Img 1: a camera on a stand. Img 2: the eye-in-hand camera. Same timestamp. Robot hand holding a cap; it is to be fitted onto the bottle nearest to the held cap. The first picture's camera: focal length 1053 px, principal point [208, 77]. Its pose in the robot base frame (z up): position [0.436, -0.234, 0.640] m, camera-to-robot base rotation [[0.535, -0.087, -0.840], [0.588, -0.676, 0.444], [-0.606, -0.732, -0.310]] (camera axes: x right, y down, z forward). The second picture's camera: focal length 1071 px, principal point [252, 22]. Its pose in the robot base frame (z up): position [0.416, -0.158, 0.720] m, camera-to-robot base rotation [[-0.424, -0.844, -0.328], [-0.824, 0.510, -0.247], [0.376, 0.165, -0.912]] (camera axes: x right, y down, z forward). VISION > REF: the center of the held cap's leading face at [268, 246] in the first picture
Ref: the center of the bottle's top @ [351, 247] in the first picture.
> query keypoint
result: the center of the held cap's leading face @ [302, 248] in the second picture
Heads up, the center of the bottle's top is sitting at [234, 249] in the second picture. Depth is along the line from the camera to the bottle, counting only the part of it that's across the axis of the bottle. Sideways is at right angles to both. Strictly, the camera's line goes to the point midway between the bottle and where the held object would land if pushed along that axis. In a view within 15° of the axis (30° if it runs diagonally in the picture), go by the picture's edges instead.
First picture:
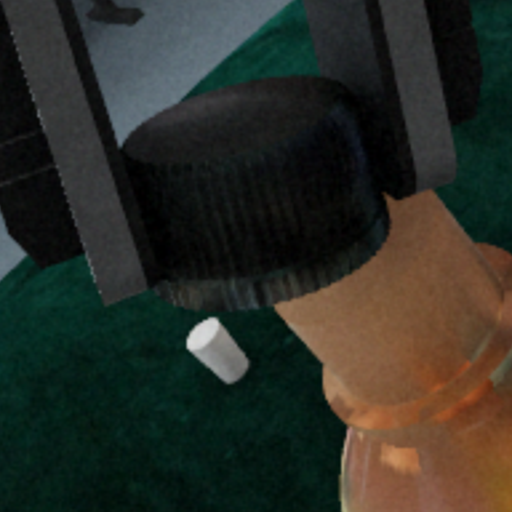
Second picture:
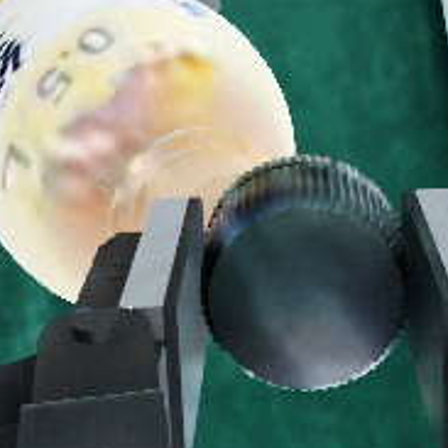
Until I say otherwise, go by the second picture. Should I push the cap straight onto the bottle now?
Not yet. Tilt the cap's back end 18° up in the image and 16° farther from the camera, pivoting on its leading end. Move the cap 7.1 mm down in the image and 3.6 mm closer to the camera. Then guide it straight on.
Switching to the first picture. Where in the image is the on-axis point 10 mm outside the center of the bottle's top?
[305, 191]
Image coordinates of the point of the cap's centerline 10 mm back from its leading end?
[247, 170]
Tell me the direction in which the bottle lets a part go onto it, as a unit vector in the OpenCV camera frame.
[0.61, 0.73, 0.31]
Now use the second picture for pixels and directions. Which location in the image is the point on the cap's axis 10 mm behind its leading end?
[304, 277]
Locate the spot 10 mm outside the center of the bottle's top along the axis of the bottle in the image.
[259, 273]
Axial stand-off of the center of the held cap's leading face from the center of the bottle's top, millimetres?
8.8 mm
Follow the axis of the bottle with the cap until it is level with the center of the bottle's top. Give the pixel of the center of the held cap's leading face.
[279, 228]
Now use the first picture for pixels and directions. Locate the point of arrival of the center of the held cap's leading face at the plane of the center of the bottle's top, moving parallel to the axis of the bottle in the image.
[310, 294]
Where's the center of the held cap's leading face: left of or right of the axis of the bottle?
left
